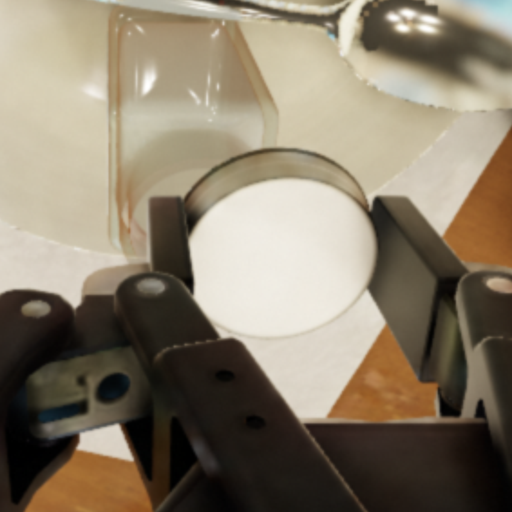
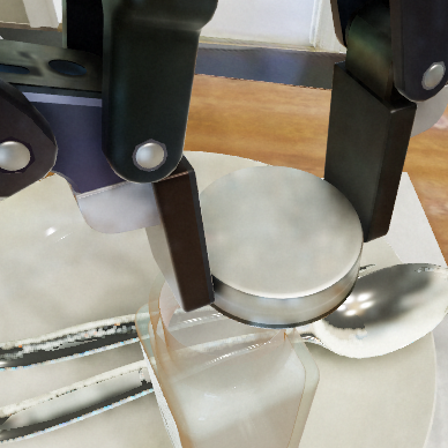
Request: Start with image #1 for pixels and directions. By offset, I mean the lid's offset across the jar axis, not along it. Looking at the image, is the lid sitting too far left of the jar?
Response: No
